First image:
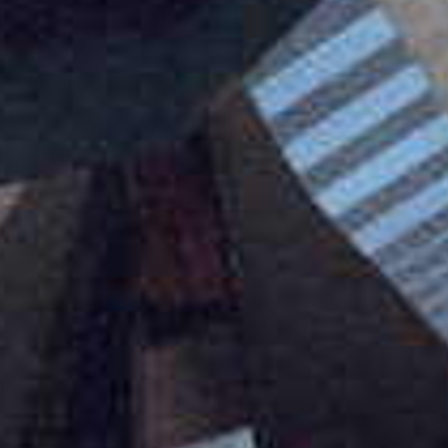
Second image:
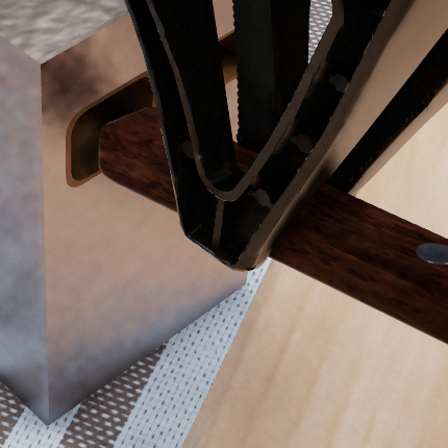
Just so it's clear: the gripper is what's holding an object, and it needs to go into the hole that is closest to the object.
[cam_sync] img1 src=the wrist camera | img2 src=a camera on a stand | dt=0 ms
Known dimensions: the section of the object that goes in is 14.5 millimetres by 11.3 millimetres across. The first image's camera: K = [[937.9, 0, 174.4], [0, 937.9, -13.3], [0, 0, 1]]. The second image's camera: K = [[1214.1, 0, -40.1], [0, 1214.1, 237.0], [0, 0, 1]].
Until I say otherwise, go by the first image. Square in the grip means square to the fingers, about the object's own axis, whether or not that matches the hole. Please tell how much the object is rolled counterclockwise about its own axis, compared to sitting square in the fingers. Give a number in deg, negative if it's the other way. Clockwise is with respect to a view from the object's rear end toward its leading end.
0
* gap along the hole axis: 4.9 mm
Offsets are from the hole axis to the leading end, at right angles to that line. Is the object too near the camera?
Yes
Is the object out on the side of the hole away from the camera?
No
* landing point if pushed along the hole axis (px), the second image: (104, 124)
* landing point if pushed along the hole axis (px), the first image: (202, 293)
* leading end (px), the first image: (197, 272)
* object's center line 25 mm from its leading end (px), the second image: (230, 188)
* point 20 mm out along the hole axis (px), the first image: (165, 192)
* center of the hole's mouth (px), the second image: (112, 129)
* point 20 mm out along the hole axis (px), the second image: (190, 186)
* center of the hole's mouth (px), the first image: (185, 284)
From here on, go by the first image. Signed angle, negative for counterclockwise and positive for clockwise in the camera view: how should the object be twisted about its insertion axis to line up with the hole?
-12°
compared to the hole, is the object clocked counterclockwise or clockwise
clockwise
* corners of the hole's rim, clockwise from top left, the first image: (110, 261), (232, 225), (266, 309), (131, 351)
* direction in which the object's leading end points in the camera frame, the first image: [0.14, 0.69, 0.71]
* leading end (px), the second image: (123, 138)
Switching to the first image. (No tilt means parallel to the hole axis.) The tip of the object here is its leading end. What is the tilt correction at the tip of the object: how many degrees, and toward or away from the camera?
12° toward the camera
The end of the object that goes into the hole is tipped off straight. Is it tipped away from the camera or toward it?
away
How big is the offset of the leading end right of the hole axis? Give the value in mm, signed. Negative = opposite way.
2.2
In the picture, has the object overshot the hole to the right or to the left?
It has overshot to the right.
